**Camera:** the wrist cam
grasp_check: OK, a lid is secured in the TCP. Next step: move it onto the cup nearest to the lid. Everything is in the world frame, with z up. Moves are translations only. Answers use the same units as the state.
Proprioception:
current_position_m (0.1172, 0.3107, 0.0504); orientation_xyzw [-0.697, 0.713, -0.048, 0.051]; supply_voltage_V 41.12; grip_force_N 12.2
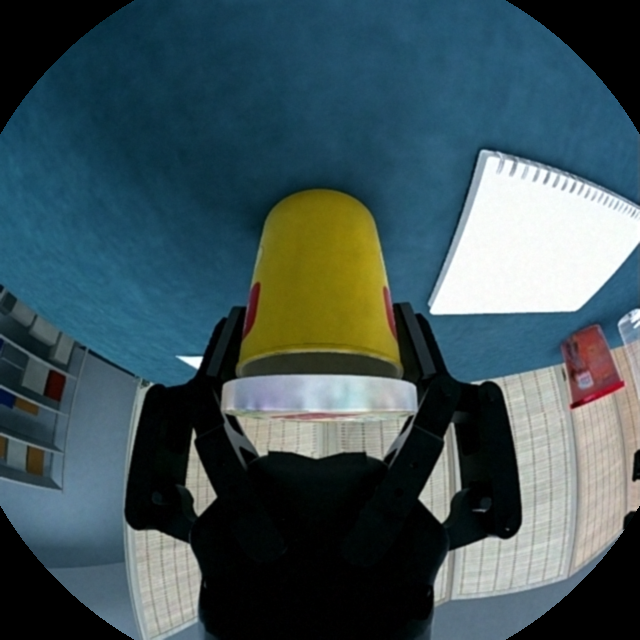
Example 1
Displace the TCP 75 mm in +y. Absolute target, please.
(0.1172, 0.3857, 0.0504)

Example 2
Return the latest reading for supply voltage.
41.12 V
